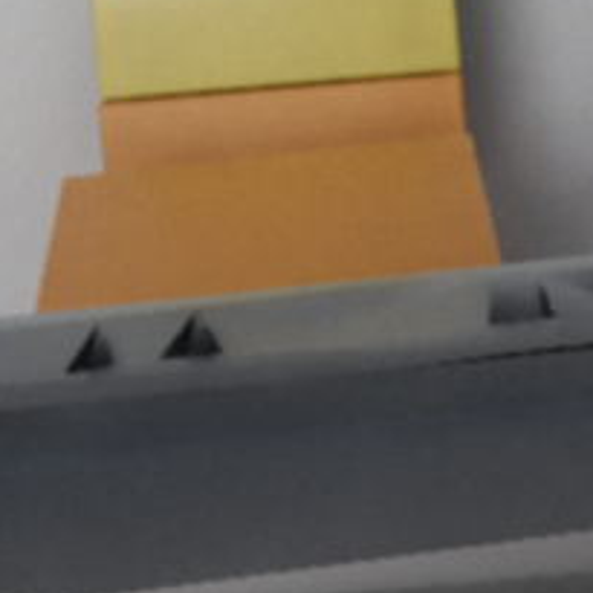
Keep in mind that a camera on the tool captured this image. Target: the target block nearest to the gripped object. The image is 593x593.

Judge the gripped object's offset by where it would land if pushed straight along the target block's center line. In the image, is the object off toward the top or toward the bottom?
Bottom

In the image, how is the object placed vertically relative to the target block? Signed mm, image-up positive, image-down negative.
-3.1 mm

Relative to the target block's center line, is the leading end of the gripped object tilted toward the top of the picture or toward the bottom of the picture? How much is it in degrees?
up, 16°

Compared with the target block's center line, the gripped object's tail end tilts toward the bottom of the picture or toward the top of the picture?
down

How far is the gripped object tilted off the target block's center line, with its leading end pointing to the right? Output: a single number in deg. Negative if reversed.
-3

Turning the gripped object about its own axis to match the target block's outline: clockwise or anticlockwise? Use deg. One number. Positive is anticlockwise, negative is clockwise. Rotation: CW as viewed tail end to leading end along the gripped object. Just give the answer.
-1

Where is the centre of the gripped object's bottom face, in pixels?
(288, 336)

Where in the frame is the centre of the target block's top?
(294, 269)

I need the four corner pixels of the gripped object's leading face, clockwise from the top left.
(61, 176), (470, 131), (503, 487), (118, 529)

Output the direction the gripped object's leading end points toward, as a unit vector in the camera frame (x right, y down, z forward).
[-0.02, -0.33, 0.94]

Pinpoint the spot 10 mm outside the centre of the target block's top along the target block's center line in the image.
(290, 285)

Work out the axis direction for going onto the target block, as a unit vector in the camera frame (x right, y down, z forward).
[0.04, -0.06, 1.00]

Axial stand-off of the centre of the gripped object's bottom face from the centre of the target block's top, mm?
Unclear when looking along the axis: roughly 16 to 41 mm. A side view would settle it.

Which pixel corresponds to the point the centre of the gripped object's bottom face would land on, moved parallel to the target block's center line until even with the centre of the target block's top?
(298, 298)

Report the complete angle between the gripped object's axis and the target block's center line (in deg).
17°
